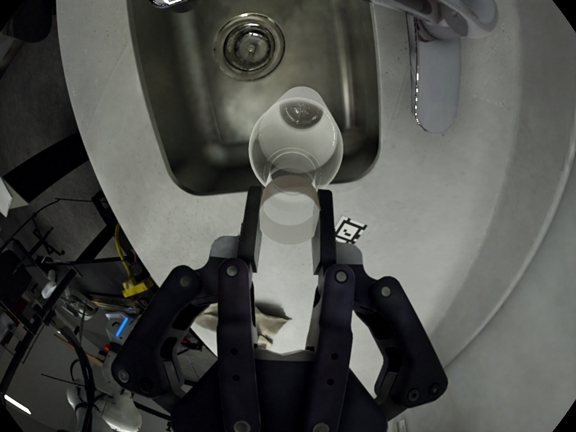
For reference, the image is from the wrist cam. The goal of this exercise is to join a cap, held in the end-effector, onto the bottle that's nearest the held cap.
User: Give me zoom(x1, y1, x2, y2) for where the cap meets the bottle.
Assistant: zoom(230, 120, 360, 250)
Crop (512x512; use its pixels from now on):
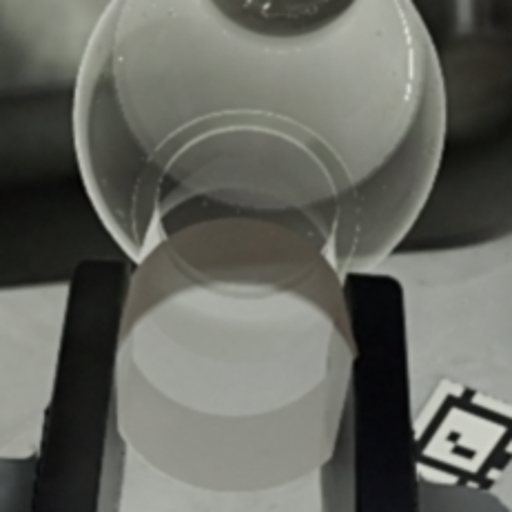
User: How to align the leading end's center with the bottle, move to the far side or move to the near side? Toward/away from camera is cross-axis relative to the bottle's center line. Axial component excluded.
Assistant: near side
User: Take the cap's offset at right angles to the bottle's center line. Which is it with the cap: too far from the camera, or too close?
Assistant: Too far from the camera, 5.8 mm.
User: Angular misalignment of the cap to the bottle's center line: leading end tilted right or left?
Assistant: left
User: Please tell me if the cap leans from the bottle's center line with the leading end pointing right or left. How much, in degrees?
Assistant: 4 degrees left
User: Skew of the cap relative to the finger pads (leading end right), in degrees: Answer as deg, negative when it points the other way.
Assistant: 0
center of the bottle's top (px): (244, 222)
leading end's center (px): (235, 322)
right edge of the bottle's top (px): (358, 239)
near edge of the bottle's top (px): (259, 114)
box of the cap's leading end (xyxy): [122, 218, 347, 415]
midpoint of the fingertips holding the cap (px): (236, 309)
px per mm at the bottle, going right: 6.9
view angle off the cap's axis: 29 degrees
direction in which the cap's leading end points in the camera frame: [0.00, -0.53, 0.85]
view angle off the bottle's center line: 25 degrees
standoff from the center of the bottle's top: 18.4 mm
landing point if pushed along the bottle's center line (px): (243, 258)
